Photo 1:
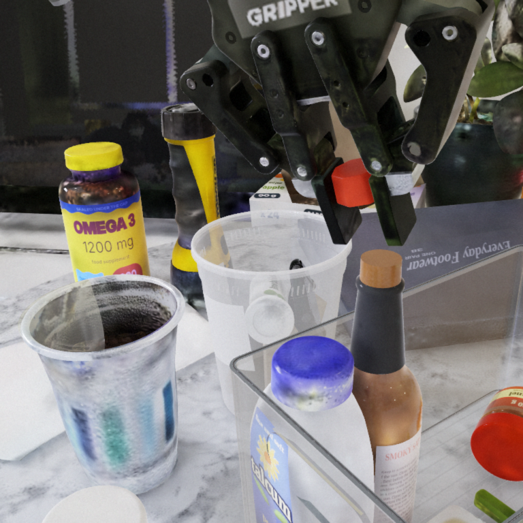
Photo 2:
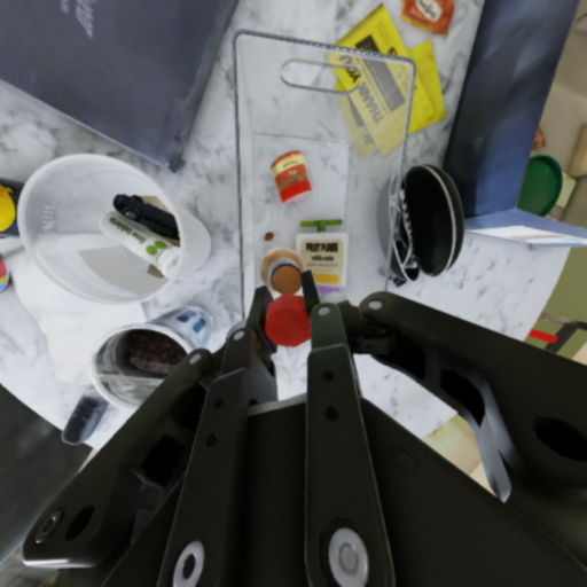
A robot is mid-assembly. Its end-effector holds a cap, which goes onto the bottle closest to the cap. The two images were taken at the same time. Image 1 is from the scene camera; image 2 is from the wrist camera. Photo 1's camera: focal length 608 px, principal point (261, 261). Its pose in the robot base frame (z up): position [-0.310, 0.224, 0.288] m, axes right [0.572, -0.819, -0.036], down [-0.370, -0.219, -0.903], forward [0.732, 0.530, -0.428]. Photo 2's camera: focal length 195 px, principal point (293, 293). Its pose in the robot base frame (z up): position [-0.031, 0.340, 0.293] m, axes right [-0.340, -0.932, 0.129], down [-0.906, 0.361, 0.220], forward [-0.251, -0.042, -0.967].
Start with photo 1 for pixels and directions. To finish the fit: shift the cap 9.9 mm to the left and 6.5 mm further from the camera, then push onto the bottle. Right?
Not yet. That move goes the wrong way. Tilt the cap's tail end 14.9 deg to the right and 4.4 deg further from the camera, pivoting on its leading end. Move the cap 9.9 mm to the right and 6.5 mm further from the camera. Then push it straight on.
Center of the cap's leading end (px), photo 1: (363, 194)
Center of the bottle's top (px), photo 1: (381, 257)
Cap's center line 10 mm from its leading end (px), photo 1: (358, 175)
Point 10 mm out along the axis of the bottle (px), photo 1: (382, 239)
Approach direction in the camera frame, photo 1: [0.04, 0.90, 0.43]
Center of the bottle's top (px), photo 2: (287, 281)
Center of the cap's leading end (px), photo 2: (290, 313)
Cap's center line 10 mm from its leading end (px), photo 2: (289, 324)
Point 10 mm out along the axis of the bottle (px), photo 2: (289, 284)
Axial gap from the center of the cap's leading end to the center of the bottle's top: 34.6 mm
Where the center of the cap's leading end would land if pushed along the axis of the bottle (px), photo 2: (284, 297)
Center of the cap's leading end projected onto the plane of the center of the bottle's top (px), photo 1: (360, 262)

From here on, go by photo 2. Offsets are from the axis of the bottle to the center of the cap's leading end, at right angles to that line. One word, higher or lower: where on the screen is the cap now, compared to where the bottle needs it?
lower

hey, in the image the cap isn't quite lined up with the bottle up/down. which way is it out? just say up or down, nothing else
down
